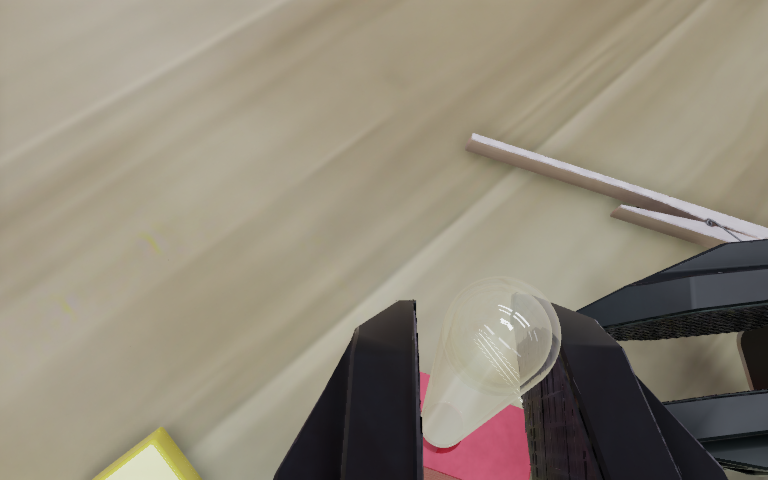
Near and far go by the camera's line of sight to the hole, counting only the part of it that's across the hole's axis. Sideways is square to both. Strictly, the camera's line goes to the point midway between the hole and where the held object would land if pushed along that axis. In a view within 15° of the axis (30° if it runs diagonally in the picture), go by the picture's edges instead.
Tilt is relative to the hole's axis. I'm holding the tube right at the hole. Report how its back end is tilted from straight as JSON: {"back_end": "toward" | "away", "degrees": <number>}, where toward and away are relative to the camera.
{"back_end": "toward", "degrees": 14}
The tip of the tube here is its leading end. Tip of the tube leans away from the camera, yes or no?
Yes
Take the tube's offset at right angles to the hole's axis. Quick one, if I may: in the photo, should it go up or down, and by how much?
Down, 0.7 mm
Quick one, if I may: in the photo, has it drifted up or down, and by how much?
Up, 0.7 mm
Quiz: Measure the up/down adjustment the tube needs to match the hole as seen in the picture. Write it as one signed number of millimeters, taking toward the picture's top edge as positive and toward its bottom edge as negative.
-0.7 mm
